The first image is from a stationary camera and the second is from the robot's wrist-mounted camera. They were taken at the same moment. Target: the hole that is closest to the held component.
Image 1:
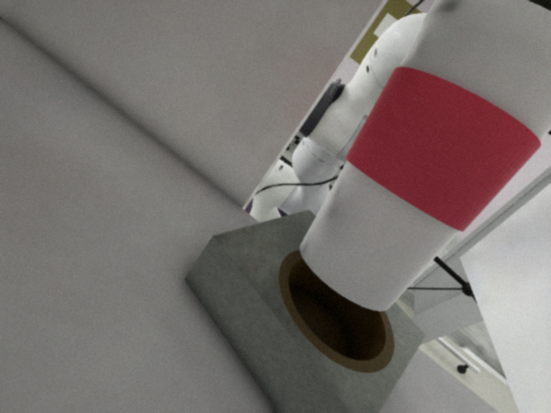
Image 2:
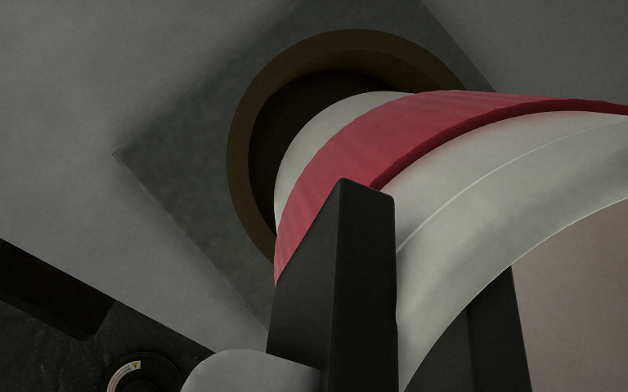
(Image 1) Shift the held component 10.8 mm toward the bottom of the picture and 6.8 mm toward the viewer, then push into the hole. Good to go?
No. Tilt the held component's rear end 9.3° toward the bottom of the picture and 10.7° toward the viewer, pivoting on its leading end. Then make that move, and slide it straight in.

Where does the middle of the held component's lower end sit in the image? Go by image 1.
[344, 273]

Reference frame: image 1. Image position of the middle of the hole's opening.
[338, 303]

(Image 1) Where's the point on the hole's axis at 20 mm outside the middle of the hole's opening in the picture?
[358, 285]

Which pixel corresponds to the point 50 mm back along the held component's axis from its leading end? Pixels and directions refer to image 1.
[389, 210]

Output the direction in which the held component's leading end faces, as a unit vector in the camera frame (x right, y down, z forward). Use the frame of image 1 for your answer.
[-0.49, 0.82, 0.28]

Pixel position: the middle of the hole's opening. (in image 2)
[360, 162]

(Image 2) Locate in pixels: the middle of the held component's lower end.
[380, 198]

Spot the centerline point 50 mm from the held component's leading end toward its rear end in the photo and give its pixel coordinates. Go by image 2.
[425, 243]

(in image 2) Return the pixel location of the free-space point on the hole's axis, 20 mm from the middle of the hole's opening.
[375, 157]

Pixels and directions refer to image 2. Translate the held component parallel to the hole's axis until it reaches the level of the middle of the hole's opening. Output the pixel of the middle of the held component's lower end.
[369, 199]

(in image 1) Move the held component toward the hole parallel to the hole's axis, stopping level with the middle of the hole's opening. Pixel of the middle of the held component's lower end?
[330, 287]

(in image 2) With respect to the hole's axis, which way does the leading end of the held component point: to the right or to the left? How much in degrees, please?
Right, 0.8°

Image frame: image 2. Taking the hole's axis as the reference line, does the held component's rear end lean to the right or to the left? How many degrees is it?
Left, 0.8°

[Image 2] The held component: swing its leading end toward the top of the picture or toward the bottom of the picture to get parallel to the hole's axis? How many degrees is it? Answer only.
Down, 14.2°

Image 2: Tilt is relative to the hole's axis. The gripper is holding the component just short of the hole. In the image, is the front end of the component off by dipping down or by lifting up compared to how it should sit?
up

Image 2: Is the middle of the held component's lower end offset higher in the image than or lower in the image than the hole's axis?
Lower

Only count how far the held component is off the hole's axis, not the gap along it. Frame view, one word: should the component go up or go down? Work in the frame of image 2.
up
